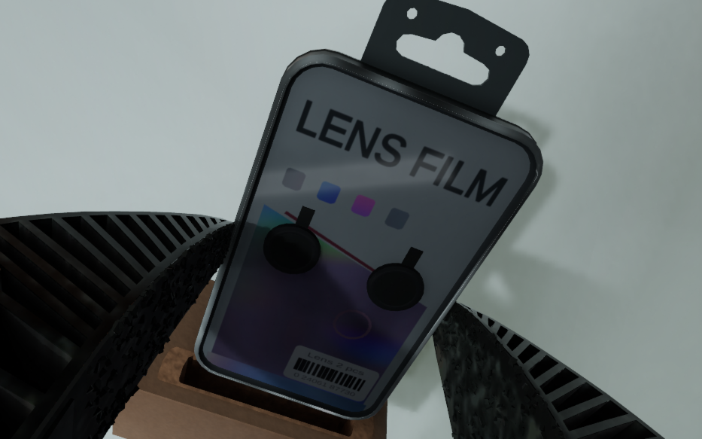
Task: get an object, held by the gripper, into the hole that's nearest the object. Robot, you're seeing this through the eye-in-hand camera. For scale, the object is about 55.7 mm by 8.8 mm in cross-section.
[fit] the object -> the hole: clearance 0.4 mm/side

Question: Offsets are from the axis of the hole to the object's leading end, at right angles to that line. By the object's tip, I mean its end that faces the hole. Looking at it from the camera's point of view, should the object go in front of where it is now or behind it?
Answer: behind
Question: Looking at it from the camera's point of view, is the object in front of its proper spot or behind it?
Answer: front
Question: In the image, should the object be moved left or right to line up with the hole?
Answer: Left
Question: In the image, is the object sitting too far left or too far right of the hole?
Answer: Right
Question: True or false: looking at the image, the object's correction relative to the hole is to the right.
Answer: False
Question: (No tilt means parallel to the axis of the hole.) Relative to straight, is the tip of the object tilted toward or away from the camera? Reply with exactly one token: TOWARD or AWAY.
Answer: TOWARD
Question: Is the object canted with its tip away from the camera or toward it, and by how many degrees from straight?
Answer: Tip toward the camera, 8.7°
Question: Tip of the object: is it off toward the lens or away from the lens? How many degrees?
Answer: Toward the lens, 8.7°
